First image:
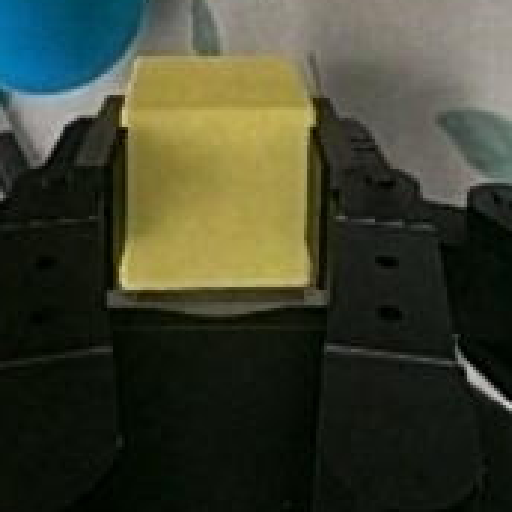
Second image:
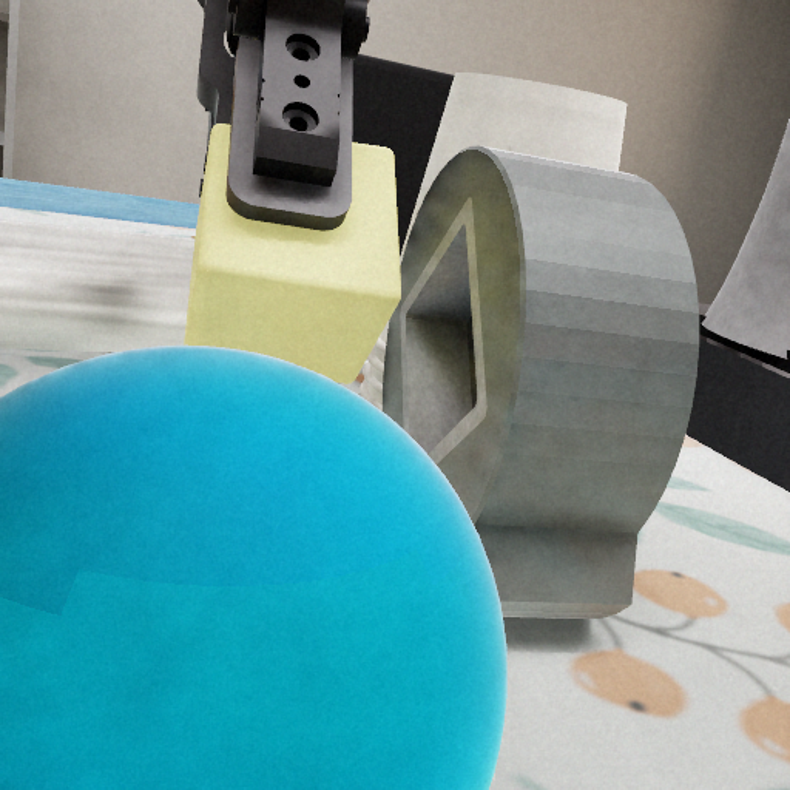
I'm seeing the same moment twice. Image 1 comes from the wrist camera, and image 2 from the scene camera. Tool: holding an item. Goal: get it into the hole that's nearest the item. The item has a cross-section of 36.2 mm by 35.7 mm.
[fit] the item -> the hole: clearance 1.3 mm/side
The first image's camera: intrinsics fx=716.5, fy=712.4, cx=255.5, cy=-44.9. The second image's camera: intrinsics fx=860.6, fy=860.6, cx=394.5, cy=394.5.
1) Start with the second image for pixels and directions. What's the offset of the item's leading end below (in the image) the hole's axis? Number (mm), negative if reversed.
-14.9

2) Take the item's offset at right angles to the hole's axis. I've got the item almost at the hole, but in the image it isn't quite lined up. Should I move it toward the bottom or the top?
bottom

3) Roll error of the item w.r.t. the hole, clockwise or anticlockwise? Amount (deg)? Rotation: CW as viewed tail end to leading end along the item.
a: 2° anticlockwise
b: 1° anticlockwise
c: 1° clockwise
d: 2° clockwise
a

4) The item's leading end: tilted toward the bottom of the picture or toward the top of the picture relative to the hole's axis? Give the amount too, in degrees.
0°

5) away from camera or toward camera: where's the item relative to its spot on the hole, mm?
away from camera, 8.2 mm

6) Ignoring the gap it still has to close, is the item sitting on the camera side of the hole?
No
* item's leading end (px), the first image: (214, 241)
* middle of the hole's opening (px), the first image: (216, 253)
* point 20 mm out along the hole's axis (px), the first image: (218, 175)
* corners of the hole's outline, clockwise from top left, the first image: (144, 213), (290, 214), (305, 303), (123, 303)
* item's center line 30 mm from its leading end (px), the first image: (216, 106)
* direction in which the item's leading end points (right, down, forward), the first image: [-0.02, 0.99, 0.14]
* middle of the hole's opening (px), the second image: (436, 353)
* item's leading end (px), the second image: (373, 271)
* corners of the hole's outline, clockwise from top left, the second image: (465, 220), (477, 403), (410, 472), (405, 314)
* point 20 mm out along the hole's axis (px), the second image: (340, 342)
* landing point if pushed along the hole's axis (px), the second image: (433, 279)
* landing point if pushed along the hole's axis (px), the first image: (213, 297)
